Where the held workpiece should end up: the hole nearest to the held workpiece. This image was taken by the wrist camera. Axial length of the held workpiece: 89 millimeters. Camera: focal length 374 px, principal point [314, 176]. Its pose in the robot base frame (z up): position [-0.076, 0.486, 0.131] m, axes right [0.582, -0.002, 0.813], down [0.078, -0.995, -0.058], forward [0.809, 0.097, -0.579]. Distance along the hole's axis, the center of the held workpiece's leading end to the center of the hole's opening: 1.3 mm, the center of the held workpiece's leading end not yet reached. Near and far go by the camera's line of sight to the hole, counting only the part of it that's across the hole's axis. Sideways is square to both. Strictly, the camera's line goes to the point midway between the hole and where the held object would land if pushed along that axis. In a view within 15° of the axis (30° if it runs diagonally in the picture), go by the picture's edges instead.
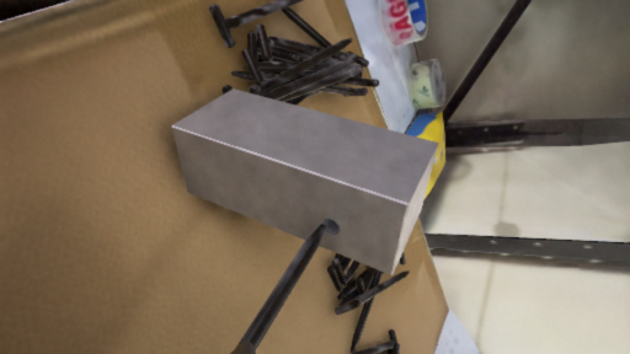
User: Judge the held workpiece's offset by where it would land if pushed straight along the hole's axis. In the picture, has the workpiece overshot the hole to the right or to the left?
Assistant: It has overshot to the left.
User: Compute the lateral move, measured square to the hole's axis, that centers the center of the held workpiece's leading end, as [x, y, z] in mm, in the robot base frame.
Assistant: [1.1, -1.5, 1.4]
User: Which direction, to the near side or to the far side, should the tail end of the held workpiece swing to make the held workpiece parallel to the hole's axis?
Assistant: near side
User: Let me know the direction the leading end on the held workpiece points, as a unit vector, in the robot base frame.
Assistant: [0.69, 0.72, 0.10]
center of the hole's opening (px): [330, 226]
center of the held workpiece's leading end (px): [323, 224]
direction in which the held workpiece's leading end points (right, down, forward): [0.48, -0.67, 0.57]
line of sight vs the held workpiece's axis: 61°
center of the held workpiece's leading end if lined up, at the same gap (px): [329, 229]
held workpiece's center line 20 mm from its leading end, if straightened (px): [293, 267]
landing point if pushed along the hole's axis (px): [325, 222]
